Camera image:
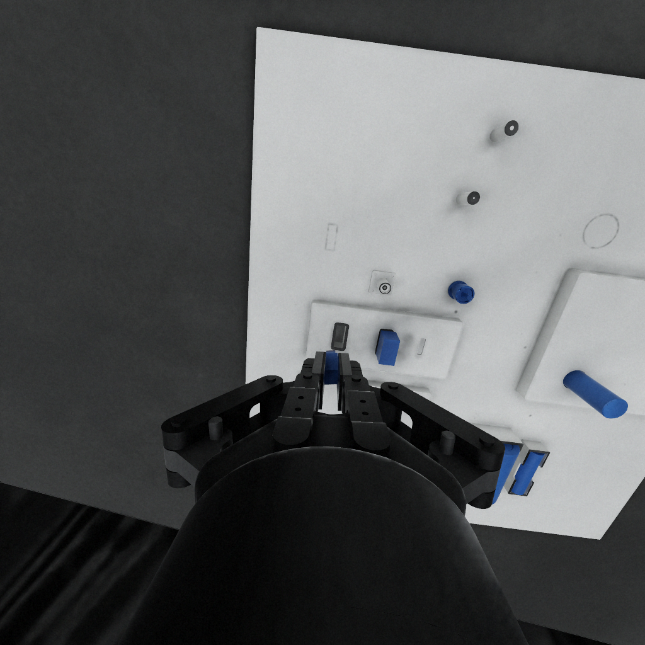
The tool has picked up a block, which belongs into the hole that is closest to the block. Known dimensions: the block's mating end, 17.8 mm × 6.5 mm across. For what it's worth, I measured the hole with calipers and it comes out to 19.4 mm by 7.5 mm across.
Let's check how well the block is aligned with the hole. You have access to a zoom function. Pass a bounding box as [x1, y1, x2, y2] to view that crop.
[280, 300, 390, 410]
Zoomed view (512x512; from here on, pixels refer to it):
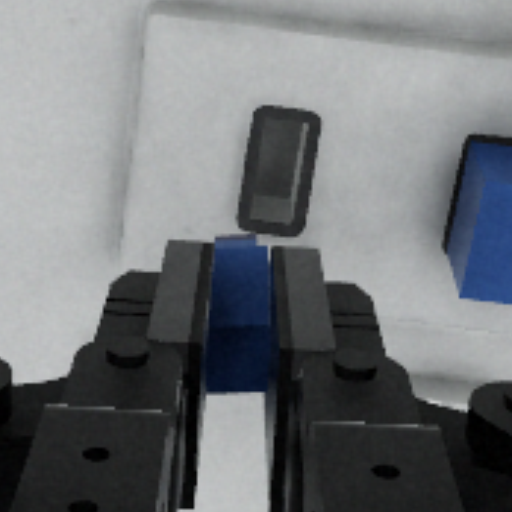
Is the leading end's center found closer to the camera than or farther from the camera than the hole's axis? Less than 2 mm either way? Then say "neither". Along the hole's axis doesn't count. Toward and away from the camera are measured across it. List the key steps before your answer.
Leading end at (238, 290), hole at (278, 172)
Gap along the axis ≈ 27.4 mm
Pushed straight in, it lands at (241, 212)
Its miss has a component of 39.7 px farther from the camera
Scale that way ≈ 5.34 px/mm
Offset = 39.7 / 5.34 = 7.4 mm
Final answer: Farther
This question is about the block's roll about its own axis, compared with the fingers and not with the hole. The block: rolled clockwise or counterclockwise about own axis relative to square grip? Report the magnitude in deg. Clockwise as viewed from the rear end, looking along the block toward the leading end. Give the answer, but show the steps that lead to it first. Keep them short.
Across its leading end, its midline runs from (217, 291) to (259, 289)
Square in the fingers, that would run from (217, 289) to (259, 291)
So it's rolled about 6° counterclockwise
Final answer: 6° counterclockwise
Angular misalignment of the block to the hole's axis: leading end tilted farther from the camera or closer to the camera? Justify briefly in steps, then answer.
If it were straight, the block would be seen about 29° from end-on
It's seen about 20° from end-on
Its rear end leans 29 - 20 = 9° closer to the camera, so its leading end points farther from the camera
Final answer: Farther
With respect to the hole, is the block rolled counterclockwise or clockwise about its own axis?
Counterclockwise
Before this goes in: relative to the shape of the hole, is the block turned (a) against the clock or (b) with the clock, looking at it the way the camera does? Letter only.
a
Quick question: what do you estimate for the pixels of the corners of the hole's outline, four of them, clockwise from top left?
(264, 117), (309, 122), (292, 226), (248, 220)
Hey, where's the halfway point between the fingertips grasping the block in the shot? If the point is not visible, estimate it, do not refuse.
(238, 326)
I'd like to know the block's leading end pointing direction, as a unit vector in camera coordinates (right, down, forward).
[0.03, -0.22, 0.98]
